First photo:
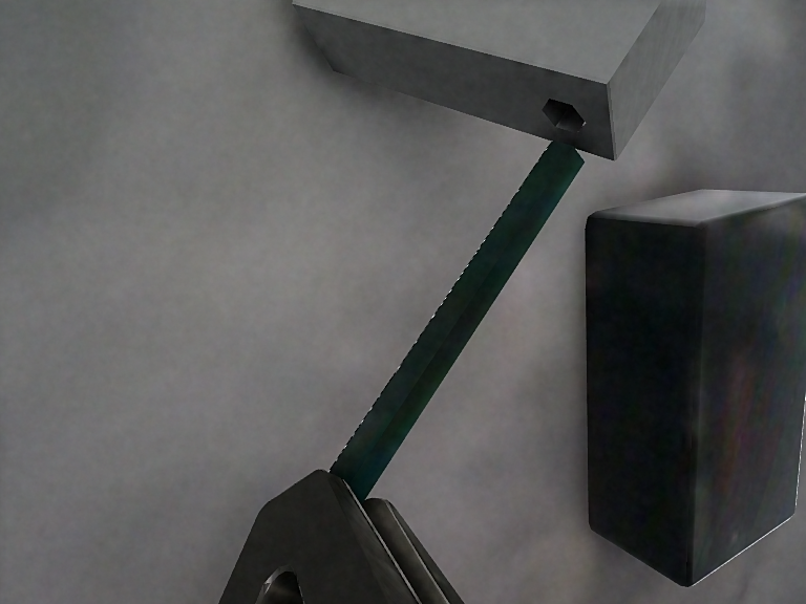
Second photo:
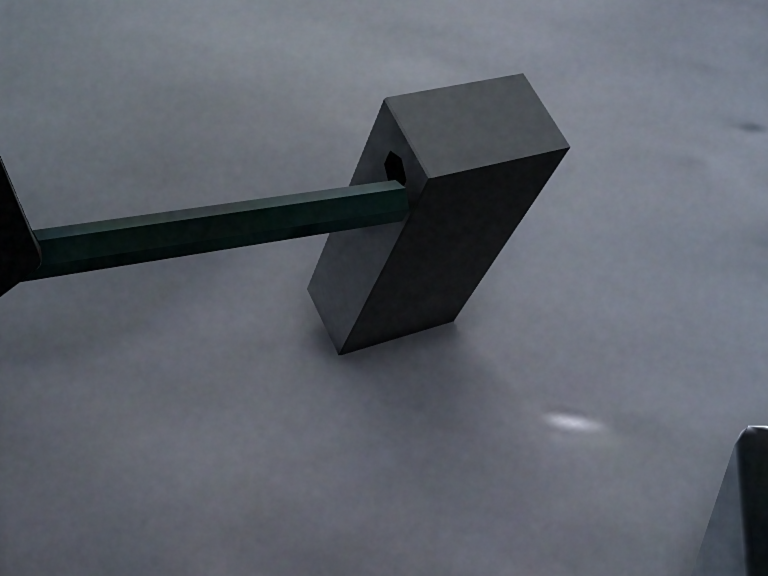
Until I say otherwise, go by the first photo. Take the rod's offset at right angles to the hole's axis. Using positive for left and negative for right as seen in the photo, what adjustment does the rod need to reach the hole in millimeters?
+4 mm

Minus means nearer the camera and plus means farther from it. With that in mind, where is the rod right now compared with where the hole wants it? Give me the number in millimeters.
+6 mm

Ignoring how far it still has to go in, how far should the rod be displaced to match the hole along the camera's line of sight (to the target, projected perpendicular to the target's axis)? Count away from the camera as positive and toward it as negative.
-6 mm

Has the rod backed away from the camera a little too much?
Yes

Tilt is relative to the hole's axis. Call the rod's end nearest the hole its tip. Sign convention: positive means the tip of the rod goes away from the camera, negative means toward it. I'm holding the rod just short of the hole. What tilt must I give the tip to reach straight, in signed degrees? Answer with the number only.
-4

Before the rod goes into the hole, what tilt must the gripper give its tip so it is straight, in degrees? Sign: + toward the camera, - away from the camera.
+4°
